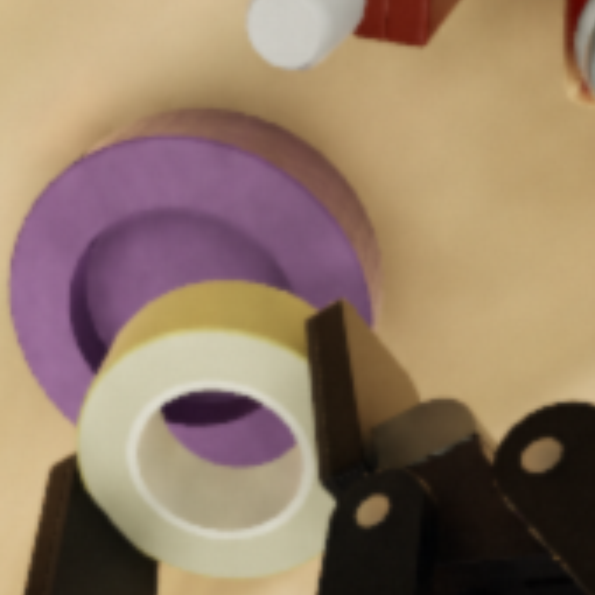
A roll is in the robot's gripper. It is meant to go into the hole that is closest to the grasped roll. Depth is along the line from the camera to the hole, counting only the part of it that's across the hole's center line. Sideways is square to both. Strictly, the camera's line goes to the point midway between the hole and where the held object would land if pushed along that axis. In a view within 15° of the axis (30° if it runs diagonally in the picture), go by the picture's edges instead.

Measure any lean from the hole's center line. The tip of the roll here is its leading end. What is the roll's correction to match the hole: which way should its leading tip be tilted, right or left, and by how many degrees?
Right, 5 degrees
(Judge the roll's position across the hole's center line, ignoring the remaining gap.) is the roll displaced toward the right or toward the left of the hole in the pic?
toward the right
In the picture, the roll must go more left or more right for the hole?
More left
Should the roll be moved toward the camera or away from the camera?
away from the camera
